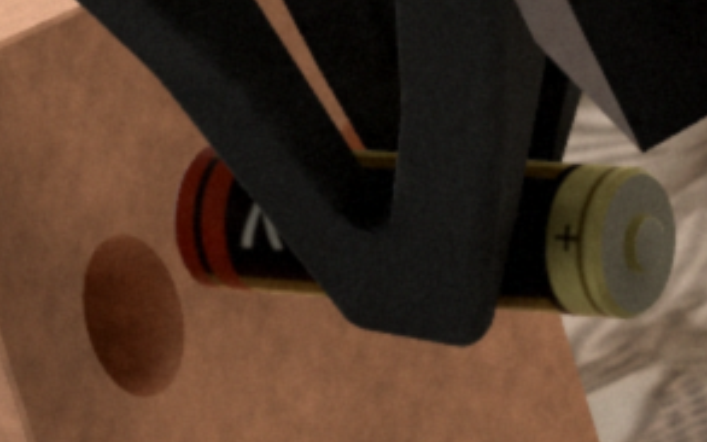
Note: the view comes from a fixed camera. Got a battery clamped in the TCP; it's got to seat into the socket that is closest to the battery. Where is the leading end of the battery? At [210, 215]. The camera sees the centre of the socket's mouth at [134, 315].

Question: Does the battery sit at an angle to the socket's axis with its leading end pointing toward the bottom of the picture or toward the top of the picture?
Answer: up

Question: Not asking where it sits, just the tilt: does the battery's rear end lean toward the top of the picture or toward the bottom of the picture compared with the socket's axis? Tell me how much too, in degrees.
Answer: down, 14°

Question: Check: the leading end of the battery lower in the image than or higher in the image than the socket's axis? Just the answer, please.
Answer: higher

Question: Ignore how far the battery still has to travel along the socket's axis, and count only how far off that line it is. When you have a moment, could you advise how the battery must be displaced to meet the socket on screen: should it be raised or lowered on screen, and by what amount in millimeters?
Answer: Lowered, 7.9 mm

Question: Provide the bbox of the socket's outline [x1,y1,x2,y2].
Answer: [83, 234, 184, 397]

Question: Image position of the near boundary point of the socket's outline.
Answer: [86, 327]

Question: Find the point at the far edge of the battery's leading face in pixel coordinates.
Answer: [253, 206]

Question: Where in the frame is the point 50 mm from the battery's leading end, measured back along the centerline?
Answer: [649, 244]

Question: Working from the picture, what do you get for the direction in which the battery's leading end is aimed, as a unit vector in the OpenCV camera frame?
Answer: [-0.83, -0.08, 0.54]

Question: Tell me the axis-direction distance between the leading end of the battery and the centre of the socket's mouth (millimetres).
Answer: 11.4 mm

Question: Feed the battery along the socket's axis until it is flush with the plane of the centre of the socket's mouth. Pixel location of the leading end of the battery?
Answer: [117, 236]
